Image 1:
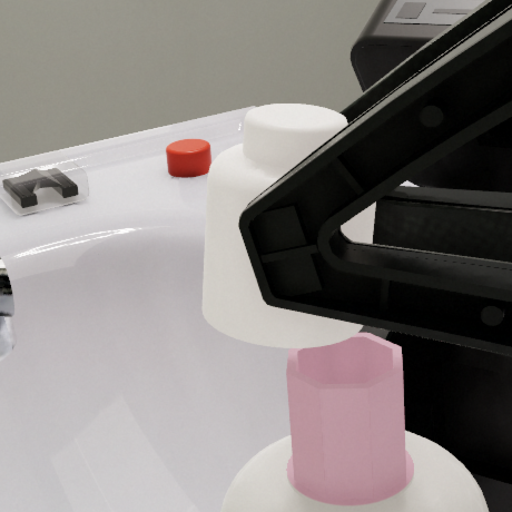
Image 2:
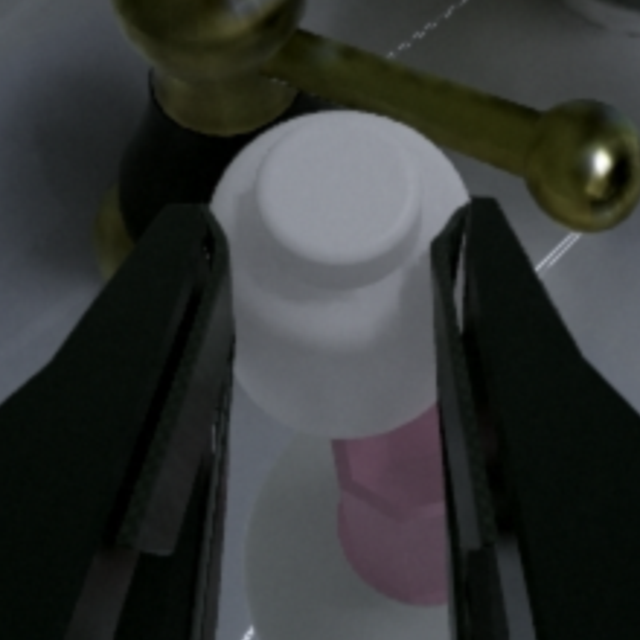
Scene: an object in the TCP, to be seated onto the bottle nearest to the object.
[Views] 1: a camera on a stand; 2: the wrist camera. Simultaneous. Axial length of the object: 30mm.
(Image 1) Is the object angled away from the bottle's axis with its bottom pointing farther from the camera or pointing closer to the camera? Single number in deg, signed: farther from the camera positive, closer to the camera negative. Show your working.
If it were straight, the object would be seen about 63° from end-on
It's seen about 66° from end-on
Its rear end leans 66 - 63 = 3° farther from the camera, so its bottom points closer to the camera
Answer: -3
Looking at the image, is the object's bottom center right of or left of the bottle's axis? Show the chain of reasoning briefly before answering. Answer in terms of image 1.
Bottom at [283, 312], bottle at [345, 359]
Gap along the axis ≈ 10.7 mm
Pushed straight on, it lands at [287, 376]
Its miss has a component of 58.2 px left
Scale that way ≈ 6.69 px/mm
Offset = 58.2 / 6.69 = 8.7 mm
Answer: left
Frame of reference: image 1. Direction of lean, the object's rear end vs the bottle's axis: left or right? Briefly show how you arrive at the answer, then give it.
Bottom at [283, 312]
20 mm back along its center line: [292, 181]
If it were straight, that would be at [274, 183]
The difference has a component of 17.9 px right
At about 7.22 px/mm, that's 17.9 / 7.22 = 2.5 mm
Its rear end leans asin(2.5 / 20) = 7° that way, so its bottom points left
Answer: right
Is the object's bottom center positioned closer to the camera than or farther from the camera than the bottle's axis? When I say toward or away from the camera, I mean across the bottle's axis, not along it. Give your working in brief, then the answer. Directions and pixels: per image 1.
Image 1: bottom at [283, 312], bottle at [345, 359]
Image 2: bottom at [346, 322], bottle at [418, 438]
Let g be the gap along the axis, d the offset away from image 1's camera, and s the offset to the right in image 1
s ≈ -8.7 mm
In image 1 it looks 7.2 mm out along the axis: 0.87 g + 0.49 d + 0.01 s = 7.2
In image 2 it looks -5.2 mm across the axis (right is positive): 0.99 d + 0.12 s = -5.2
Solving: g = 10.7 mm, d = -4.2 mm
Answer: closer
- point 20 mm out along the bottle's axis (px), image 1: [339, 238]
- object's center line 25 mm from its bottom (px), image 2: [339, 209]
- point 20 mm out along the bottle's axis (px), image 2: [404, 342]
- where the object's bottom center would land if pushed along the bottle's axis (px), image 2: [356, 374]
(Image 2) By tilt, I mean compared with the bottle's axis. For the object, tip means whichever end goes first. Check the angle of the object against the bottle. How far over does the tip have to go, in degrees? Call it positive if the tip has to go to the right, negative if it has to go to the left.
+3°
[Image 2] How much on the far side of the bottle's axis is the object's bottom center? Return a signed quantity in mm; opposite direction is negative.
8.3
